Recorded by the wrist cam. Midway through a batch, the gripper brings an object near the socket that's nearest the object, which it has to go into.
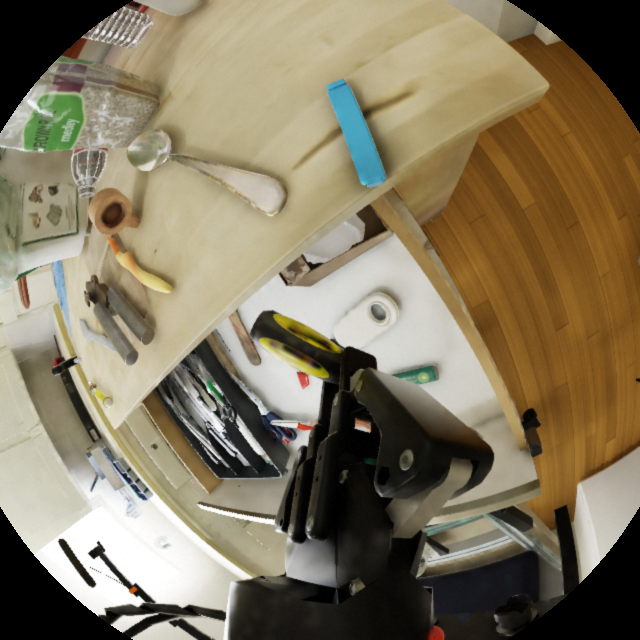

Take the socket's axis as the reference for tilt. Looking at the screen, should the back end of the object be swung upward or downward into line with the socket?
downward
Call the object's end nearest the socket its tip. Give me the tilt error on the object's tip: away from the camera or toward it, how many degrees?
Toward the camera, 9.2°
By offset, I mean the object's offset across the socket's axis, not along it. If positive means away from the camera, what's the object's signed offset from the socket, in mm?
+15.6 mm
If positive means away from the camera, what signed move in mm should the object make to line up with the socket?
-15.6 mm
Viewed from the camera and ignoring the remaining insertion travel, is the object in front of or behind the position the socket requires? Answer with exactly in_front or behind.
behind
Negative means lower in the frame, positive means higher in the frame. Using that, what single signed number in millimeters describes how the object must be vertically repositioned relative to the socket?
-15.1 mm
